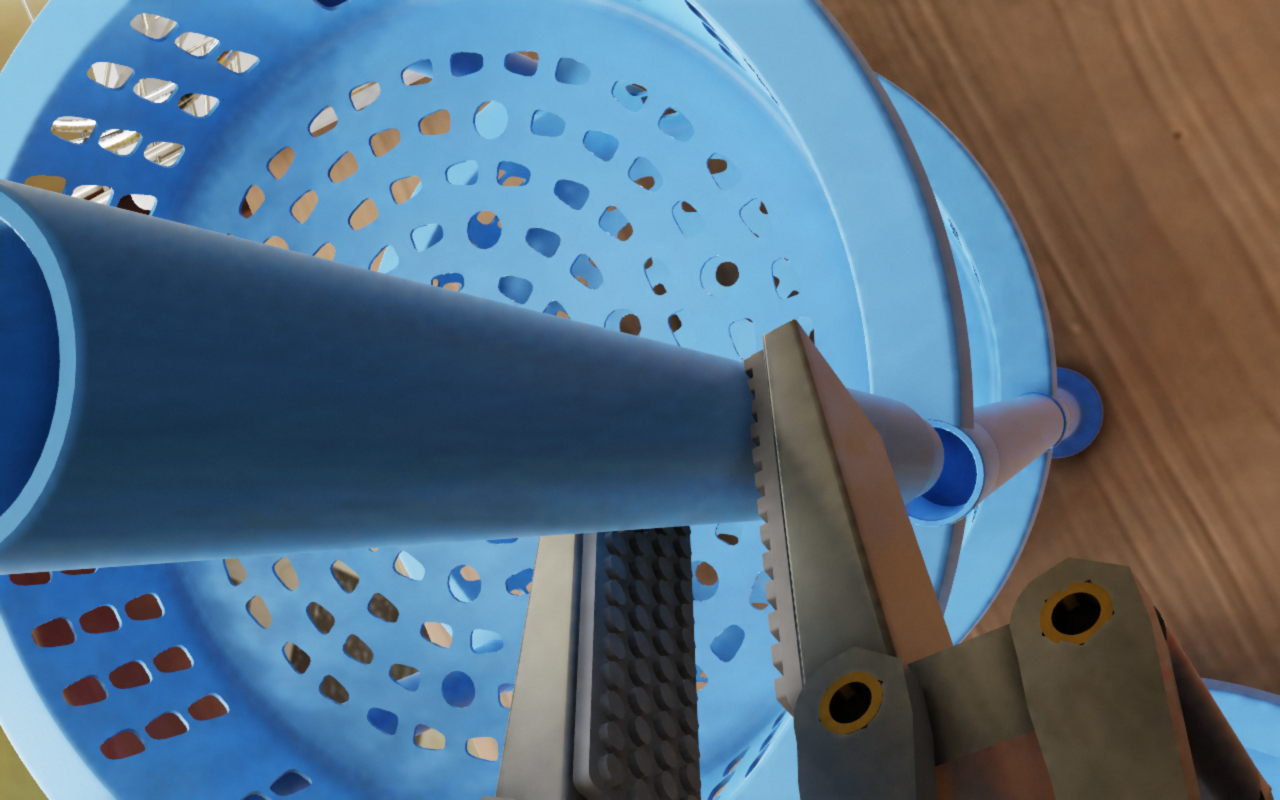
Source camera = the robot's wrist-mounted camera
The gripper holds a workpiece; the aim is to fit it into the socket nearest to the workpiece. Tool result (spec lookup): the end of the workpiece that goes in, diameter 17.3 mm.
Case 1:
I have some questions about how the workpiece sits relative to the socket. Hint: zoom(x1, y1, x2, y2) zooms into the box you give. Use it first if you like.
zoom(780, 330, 1030, 580)
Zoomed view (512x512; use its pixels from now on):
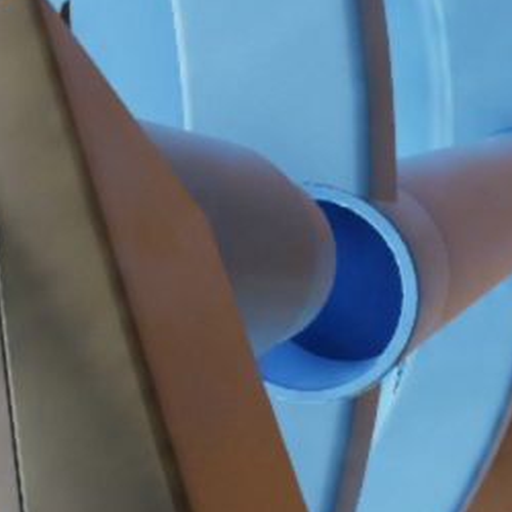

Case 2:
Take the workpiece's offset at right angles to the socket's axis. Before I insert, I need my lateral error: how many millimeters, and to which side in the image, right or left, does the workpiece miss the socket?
2.4 mm, left

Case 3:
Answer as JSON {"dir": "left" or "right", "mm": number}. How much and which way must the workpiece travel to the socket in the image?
{"dir": "right", "mm": 2.4}

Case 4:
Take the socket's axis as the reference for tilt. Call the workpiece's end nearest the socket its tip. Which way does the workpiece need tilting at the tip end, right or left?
Left

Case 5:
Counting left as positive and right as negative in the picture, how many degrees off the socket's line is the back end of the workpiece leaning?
3.2°

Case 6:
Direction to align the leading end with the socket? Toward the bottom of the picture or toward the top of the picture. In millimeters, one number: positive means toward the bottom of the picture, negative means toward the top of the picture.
4.7

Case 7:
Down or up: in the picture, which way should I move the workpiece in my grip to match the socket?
down

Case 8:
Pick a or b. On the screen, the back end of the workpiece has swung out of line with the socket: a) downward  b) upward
b

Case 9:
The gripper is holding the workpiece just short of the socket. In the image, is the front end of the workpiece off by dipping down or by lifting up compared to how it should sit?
down
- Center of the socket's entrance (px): (305, 293)
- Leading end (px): (248, 259)
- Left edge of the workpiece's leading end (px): (160, 256)
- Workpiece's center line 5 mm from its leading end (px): (235, 257)
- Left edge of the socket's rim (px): (210, 290)
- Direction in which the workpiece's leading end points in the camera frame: [0.41, 0.06, 0.91]

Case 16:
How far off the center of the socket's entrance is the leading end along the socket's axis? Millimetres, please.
Can't tell exactly from nearly end-on: about 0 to 25 mm. A side view would settle it.
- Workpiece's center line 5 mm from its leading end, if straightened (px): (238, 262)
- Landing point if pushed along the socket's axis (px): (281, 246)
